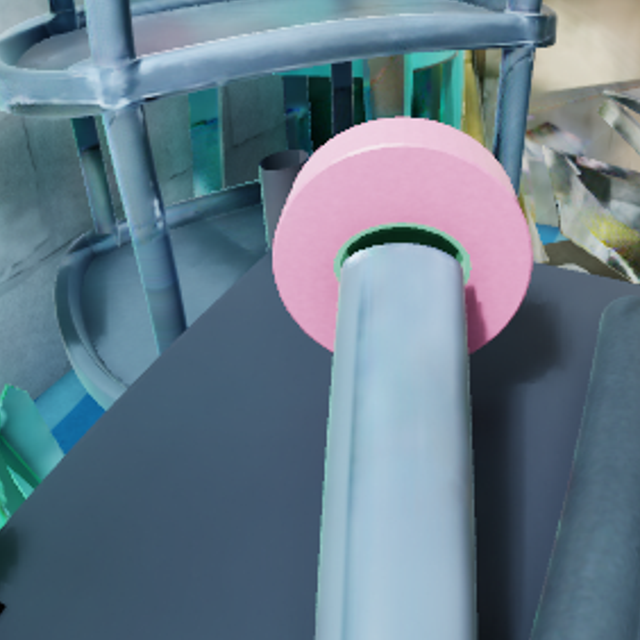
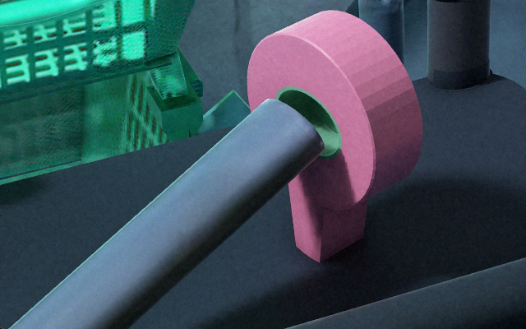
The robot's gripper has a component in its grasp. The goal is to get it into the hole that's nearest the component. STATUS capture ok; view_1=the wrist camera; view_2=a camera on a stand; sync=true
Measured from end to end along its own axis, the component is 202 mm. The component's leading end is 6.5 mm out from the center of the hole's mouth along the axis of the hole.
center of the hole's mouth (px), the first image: (402, 268)
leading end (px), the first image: (402, 273)
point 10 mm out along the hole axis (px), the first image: (402, 286)
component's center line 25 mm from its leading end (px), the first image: (401, 348)
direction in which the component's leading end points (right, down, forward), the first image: [0.02, -0.87, 0.49]
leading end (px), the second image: (294, 125)
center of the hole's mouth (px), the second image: (307, 123)
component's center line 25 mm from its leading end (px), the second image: (248, 166)
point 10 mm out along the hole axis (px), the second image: (288, 133)
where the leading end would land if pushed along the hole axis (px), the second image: (307, 118)
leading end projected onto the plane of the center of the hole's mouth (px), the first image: (402, 262)
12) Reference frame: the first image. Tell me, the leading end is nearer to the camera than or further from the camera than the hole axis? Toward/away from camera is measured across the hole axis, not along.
nearer
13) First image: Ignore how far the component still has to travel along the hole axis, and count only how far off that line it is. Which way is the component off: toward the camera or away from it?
Toward the camera, 2 mm.
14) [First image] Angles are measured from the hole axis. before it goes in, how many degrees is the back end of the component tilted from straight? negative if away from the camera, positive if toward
-19°
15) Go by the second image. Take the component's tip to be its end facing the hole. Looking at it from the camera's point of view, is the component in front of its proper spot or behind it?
front
